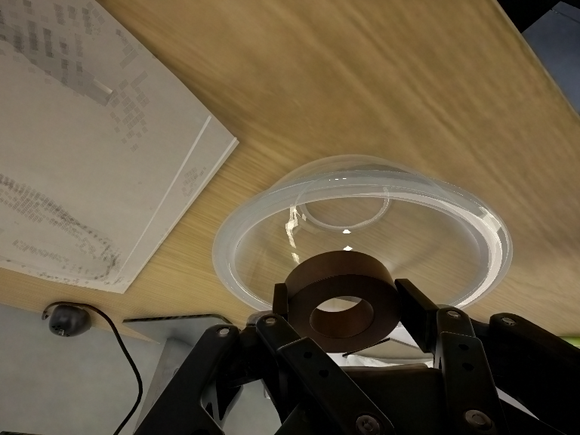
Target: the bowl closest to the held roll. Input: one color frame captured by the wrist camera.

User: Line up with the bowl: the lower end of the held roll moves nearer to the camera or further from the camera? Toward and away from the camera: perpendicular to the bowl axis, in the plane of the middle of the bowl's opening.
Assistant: Further

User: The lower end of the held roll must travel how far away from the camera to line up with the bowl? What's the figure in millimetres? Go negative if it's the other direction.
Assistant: 10.5

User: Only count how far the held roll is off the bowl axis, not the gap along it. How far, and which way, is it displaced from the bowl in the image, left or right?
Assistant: 7.7 mm left

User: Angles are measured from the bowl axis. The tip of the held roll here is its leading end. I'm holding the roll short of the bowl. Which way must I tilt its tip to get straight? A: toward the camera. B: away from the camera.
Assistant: A

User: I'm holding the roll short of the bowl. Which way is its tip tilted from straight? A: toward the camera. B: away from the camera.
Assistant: B

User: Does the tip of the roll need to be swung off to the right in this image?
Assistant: Yes.
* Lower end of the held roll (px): (336, 292)
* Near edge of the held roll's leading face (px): (331, 250)
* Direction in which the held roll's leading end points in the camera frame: [-0.03, -0.54, 0.84]
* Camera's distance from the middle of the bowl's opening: 18.9 cm
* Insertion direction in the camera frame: [0.09, -0.75, 0.65]
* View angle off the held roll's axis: 49°
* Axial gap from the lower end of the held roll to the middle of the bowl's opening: 11.6 mm
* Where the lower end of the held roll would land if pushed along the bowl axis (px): (335, 275)
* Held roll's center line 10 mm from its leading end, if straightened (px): (336, 308)
